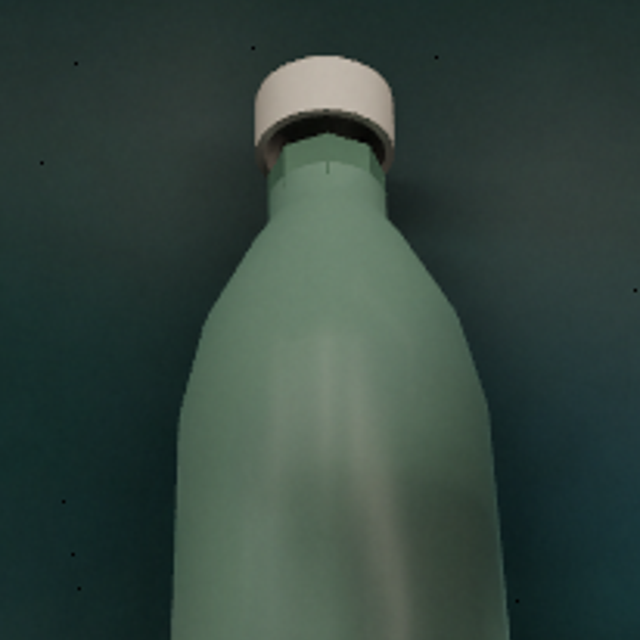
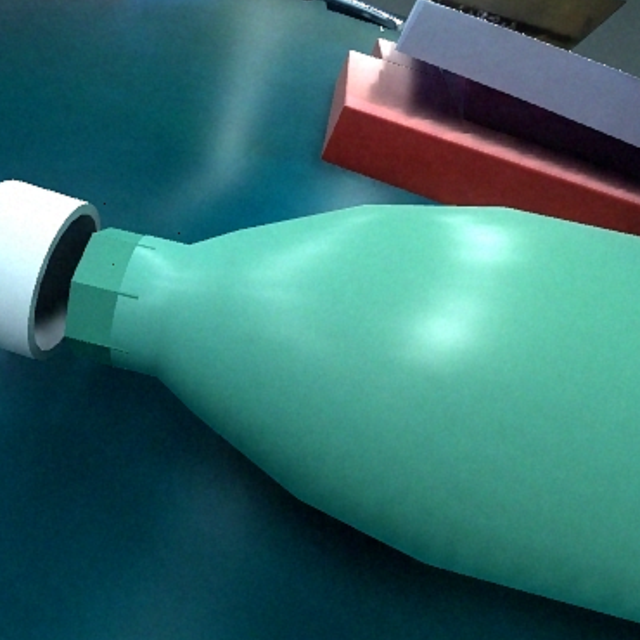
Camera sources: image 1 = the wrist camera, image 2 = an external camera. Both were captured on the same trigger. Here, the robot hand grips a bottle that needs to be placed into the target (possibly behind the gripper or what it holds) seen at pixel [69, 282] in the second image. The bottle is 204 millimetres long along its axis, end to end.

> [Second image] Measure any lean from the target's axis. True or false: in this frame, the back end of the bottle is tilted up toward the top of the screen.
True
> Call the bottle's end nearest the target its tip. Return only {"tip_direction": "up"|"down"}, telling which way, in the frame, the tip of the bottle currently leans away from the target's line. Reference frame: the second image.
{"tip_direction": "down"}
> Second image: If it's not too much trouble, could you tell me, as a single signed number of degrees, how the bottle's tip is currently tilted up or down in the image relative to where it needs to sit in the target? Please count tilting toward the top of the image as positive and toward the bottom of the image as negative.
-4°
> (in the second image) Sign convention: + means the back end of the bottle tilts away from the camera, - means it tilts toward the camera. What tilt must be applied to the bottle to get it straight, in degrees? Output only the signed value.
+3
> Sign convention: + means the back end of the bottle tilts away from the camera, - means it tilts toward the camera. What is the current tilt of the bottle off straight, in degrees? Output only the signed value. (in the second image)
-3
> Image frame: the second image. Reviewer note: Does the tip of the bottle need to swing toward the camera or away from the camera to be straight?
The tip needs to swing 3° toward the camera.
